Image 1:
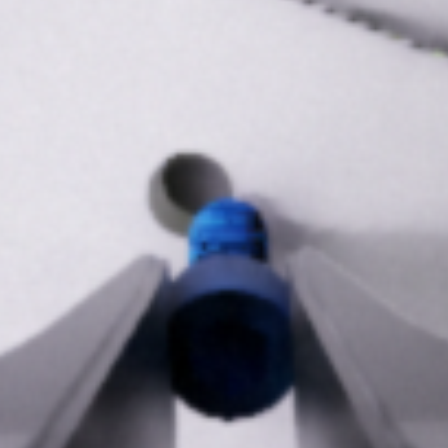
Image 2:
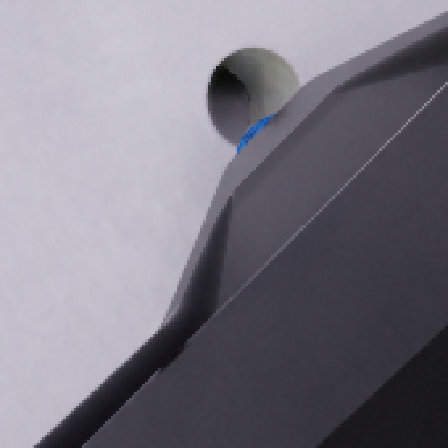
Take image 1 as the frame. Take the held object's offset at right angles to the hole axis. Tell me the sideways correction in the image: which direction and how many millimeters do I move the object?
Left, 4 mm
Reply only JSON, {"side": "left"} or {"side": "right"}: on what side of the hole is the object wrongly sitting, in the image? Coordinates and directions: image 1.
{"side": "right"}
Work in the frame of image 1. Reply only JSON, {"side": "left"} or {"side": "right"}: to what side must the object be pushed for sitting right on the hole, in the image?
{"side": "left"}
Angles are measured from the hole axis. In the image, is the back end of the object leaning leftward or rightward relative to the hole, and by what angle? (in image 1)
Rightward, 3°
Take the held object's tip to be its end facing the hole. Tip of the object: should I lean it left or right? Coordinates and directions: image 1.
Right.
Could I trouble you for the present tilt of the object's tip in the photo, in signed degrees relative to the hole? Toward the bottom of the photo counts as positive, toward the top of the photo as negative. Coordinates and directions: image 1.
-12°
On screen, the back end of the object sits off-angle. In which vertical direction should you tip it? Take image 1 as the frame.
Up
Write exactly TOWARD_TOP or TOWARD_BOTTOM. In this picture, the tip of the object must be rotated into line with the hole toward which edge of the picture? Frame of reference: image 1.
TOWARD_BOTTOM
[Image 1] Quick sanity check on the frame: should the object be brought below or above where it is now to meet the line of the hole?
Above
